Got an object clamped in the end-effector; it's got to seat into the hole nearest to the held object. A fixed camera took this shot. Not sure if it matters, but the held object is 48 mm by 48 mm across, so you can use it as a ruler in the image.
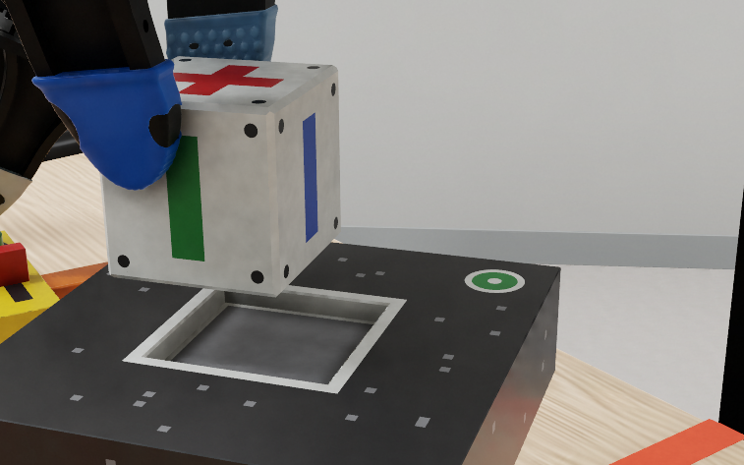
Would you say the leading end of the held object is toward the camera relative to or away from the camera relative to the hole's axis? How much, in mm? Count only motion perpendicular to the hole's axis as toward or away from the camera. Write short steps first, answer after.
Bottom at [228, 256], hole at [270, 329]
Gap along the axis ≈ 16.7 mm
Pushed straight in, it lands at [232, 313]
Its miss has a component of 18.0 px away from the camera
Scale that way ≈ 1.54 px/mm
Offset = 18.0 / 1.54 = 11.7 mm
=> away, 11.7 mm
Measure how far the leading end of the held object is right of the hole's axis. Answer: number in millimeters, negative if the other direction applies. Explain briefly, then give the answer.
Bottom at [228, 256], hole at [270, 329]
Gap along the axis ≈ 16.7 mm
Pushed straight in, it lands at [232, 313]
Its miss has a component of 37.7 px left
Scale that way ≈ 3.71 px/mm
Offset = 37.7 / 3.71 = 10.2 mm
=> -10.2
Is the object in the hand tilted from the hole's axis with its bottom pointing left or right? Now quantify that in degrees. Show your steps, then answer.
Bottom at [228, 256]
30 mm back along its center line: [223, 148]
If it were straight, that would be at [222, 148]
The difference has a component of 0.4 px right
At about 3.87 px/mm, that's 0.4 / 3.87 = 0.1 mm
Its top leans asin(0.1 / 30) = 0° that way
=> 0°
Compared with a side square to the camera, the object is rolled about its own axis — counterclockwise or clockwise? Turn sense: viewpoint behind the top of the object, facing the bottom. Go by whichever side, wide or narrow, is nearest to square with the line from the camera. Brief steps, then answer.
Across its bottom, its midline runs from [149, 247] to [312, 265]
Square to the camera, that would run from [139, 260] to [318, 251]
So it's rolled about 25° clockwise
=> clockwise
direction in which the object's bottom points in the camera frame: [0.03, 0.92, 0.39]
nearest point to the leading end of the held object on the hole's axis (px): [268, 270]
